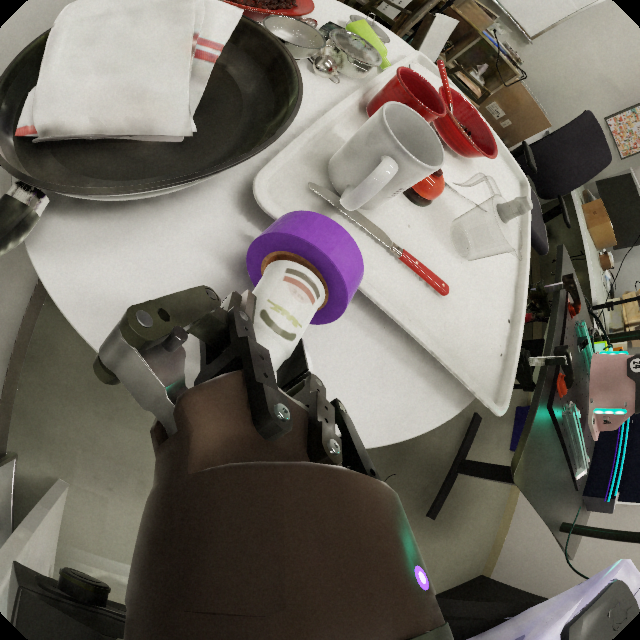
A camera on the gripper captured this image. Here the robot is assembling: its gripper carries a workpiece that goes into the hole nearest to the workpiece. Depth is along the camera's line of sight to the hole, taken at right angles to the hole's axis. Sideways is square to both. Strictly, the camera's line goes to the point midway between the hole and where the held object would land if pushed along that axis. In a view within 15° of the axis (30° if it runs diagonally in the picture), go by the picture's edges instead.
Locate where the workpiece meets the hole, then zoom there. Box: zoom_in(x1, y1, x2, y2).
zoom_in(230, 230, 380, 380)
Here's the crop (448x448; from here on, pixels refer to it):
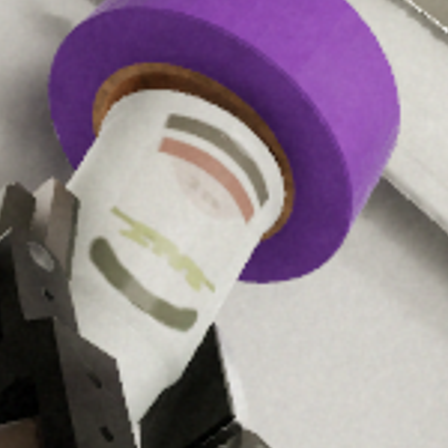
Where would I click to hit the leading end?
(193, 164)
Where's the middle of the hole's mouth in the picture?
(189, 159)
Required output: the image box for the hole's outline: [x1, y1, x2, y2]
[101, 72, 283, 237]
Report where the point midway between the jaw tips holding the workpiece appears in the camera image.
(112, 280)
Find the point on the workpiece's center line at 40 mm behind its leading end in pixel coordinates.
(110, 301)
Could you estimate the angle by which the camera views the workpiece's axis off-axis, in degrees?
53°
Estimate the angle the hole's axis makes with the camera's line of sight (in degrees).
51°
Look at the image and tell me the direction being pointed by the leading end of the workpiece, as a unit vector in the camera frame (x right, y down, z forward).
[0.37, -0.75, 0.54]
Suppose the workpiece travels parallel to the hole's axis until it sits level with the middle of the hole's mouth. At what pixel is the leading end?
(201, 153)
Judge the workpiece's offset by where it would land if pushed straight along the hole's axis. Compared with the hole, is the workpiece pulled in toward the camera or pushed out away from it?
Pulled in
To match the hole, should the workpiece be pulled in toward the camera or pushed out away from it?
Pushed out
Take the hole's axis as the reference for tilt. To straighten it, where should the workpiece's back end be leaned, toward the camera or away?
It should be leaned toward the camera.
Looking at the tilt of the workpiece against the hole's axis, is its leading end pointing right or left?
left
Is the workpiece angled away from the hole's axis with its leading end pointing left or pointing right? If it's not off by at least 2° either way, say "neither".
left
